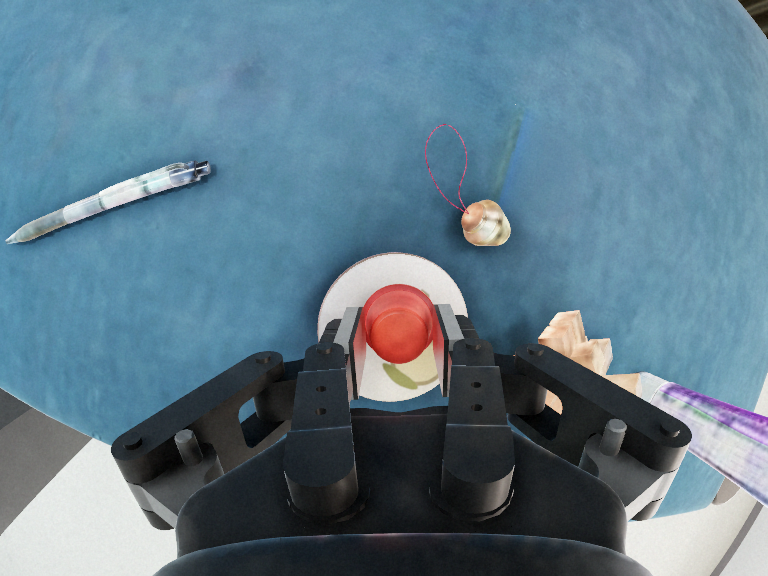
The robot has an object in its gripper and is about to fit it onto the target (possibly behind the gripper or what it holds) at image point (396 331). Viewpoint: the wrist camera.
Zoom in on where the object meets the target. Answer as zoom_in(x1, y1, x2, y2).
zoom_in(220, 140, 580, 500)
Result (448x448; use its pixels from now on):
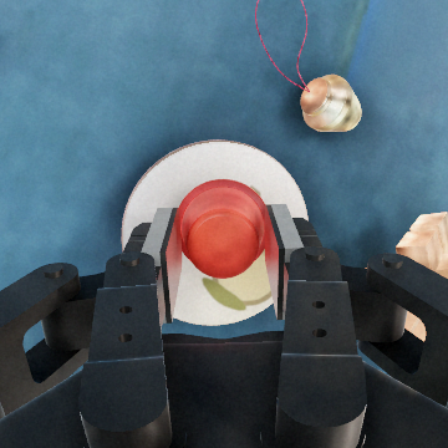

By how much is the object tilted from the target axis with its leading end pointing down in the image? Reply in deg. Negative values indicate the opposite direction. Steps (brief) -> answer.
Leading end at (222, 226)
20 mm back along its center line: (222, 240)
If it were straight, that would be at (235, 239)
The difference has a component of 0.5 px down in the image
At about 3.11 px/mm, that's 0.5 / 3.11 = 0.2 mm
Its back end leans asin(0.2 / 20) = 1° that way, so its leading end points up in the image
Final answer: -1

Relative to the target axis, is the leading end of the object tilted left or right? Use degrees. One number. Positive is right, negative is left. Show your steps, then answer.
Leading end at (222, 226)
20 mm back along its center line: (222, 240)
If it were straight, that would be at (235, 239)
The difference has a component of 12.5 px left
At about 3.14 px/mm, that's 12.5 / 3.14 = 4.0 mm
Its back end leans asin(4.0 / 20) = 12° that way, so its leading end points right
Final answer: 12

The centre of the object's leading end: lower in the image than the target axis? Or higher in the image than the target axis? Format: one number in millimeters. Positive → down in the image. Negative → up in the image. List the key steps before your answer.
Leading end at (222, 226), target at (219, 237)
Gap along the axis ≈ 6.9 mm
Pushed straight on, it lands at (218, 222)
Its miss has a component of 16.0 px up in the image
Scale that way ≈ 2.65 px/mm
Offset = 16.0 / 2.65 = 6.0 mm
Final answer: -6.0

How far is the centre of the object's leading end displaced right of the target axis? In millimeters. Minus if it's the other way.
-0.2

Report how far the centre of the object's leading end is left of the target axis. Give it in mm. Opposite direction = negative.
0.2
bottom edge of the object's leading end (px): (222, 271)
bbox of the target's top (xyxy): [122, 140, 309, 325]
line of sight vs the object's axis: 13°
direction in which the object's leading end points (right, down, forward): [0.04, -0.14, 0.99]
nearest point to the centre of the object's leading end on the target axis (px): (223, 242)
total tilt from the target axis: 11°
